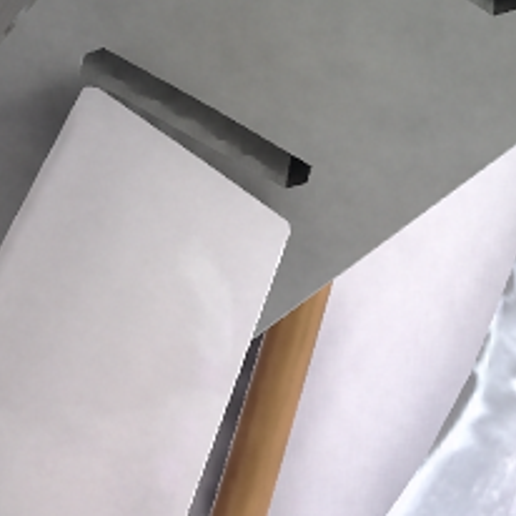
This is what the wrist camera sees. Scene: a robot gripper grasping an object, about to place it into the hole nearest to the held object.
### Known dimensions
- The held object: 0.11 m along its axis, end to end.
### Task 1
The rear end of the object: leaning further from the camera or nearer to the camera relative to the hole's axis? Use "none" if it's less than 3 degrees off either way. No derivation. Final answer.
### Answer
none

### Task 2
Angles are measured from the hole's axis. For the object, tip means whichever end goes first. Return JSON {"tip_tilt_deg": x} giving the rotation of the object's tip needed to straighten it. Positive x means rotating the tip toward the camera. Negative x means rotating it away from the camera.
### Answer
{"tip_tilt_deg": -2}

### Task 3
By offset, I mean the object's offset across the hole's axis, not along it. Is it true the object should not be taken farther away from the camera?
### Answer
Yes

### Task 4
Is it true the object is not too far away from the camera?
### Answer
No

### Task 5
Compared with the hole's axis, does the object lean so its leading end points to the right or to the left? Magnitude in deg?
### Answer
Right, 9 degrees

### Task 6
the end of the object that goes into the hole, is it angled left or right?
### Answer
right
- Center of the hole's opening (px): (198, 120)
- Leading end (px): (189, 160)
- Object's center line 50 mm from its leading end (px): (53, 470)
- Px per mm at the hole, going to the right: 7.2
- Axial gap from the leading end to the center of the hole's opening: 5.2 mm
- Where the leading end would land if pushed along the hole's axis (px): (195, 132)
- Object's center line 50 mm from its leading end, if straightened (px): (116, 483)
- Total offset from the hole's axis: 2.7 mm
